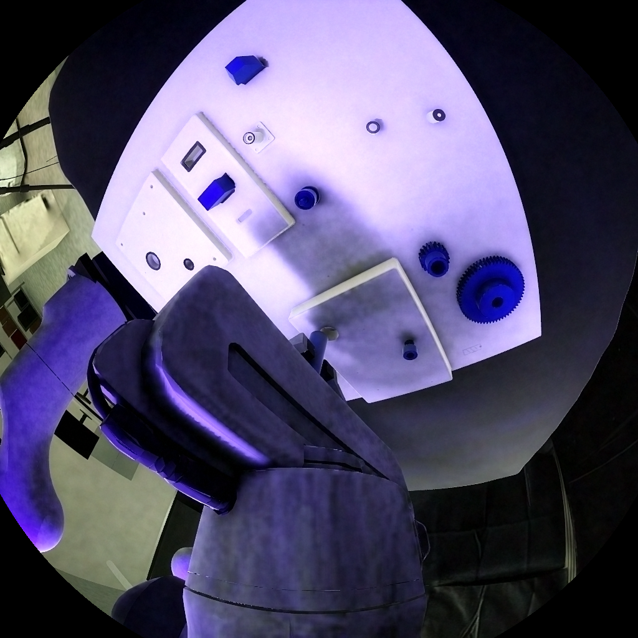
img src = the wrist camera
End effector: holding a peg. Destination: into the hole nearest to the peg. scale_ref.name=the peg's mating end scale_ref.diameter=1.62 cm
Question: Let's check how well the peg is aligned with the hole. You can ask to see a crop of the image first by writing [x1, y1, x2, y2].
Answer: [270, 310, 370, 410]
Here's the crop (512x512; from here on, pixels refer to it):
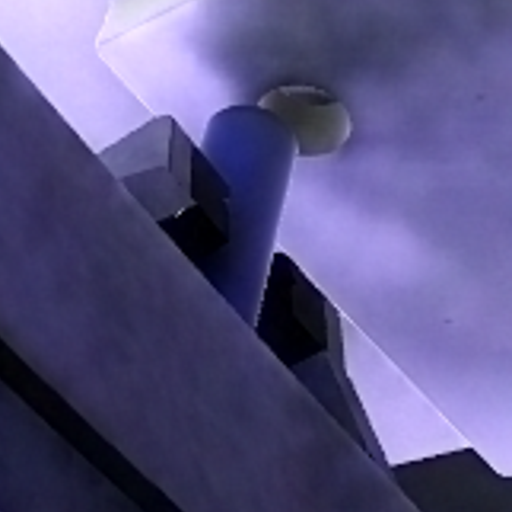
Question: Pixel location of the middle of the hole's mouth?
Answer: [302, 122]
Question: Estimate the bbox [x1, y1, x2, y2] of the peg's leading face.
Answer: [203, 103, 298, 178]
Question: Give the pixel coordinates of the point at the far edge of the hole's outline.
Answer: [294, 154]
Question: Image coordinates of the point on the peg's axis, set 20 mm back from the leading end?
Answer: [227, 221]
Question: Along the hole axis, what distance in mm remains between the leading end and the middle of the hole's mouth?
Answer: 11.3 mm
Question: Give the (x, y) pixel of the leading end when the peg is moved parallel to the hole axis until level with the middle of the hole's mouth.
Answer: [262, 96]
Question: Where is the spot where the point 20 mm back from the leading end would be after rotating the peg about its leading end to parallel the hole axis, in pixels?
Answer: [227, 230]
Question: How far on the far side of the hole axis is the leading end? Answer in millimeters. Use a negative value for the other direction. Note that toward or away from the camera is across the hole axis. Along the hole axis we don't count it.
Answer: -3.7
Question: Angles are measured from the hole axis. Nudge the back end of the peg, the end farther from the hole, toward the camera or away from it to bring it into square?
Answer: Away from it
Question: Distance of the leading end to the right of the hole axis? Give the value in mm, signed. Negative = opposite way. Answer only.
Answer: -7.9
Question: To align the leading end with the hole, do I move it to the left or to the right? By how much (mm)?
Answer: Right, 7.9 mm
